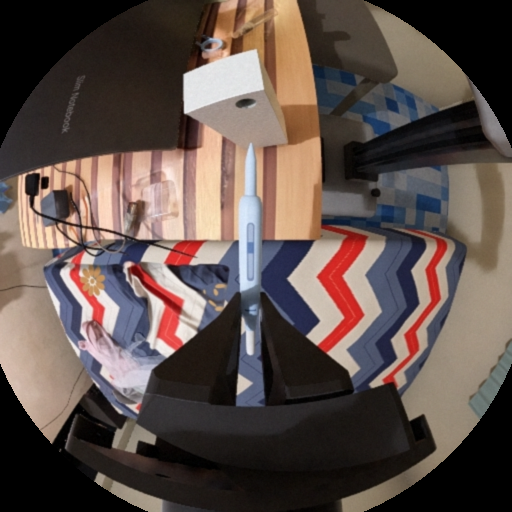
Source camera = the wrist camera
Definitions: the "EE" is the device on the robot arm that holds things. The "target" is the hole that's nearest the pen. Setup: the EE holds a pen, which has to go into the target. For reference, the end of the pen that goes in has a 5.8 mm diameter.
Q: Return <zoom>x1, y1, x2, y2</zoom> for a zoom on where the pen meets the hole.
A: <zoom>160, 60, 310, 210</zoom>
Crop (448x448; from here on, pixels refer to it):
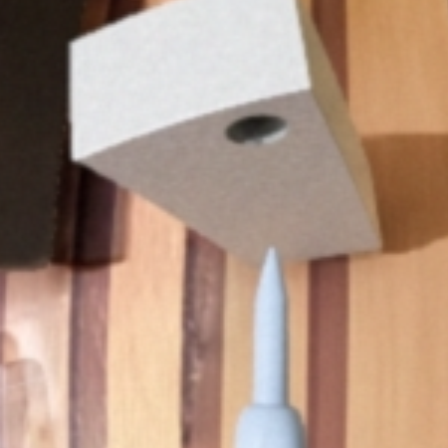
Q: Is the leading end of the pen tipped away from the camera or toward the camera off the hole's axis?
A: Toward
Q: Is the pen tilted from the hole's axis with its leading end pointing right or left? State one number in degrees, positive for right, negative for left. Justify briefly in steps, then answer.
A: Leading end at (272, 248)
30 mm back along its center line: (270, 421)
If it were straight, that would be at (293, 420)
The difference has a component of 22.5 px left
At about 6.0 px/mm, that's 22.5 / 6.0 = 3.8 mm
Its back end leans asin(3.8 / 30) = 7° that way, so its leading end points right
So: 7
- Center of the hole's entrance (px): (257, 130)
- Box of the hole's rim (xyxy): [224, 114, 289, 144]
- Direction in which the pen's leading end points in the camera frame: [0.01, -0.94, -0.34]
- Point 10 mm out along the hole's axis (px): (263, 177)
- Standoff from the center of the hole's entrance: 24.0 mm
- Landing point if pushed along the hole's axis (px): (257, 129)
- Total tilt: 8 degrees
